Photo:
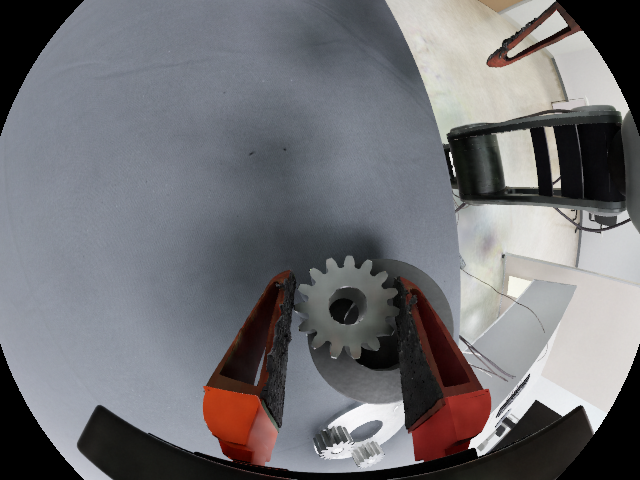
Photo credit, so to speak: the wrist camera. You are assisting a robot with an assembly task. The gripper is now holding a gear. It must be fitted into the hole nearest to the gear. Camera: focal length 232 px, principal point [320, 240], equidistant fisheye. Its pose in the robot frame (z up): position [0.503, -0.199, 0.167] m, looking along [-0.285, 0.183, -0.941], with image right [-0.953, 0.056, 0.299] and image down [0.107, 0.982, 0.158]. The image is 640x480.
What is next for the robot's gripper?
Swing the gear's tail end 2.9 degrees left and 2.8 degrees up in the image, pivoting on its leading end. Shift the gear 20.9 mm right and 8.9 mm down in the image. Then guide it straight in.
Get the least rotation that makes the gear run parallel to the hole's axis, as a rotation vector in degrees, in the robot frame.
[3, 2, 1]
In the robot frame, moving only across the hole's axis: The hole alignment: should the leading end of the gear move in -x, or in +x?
-x
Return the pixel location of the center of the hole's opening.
[385, 329]
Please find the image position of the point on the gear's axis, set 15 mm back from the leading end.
[346, 309]
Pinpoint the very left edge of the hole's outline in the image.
[342, 331]
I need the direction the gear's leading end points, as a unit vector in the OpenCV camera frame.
[0.03, 0.42, 0.91]
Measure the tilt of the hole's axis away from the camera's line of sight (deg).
12.2
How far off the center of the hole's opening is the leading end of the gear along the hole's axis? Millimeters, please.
Unclear when looking along the axis: about 1 to 14 mm. A side view would help.
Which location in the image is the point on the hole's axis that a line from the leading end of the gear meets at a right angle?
[386, 328]
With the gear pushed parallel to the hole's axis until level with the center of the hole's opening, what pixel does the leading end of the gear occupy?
[343, 314]
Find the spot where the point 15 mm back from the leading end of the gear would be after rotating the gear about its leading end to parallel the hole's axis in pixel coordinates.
[344, 307]
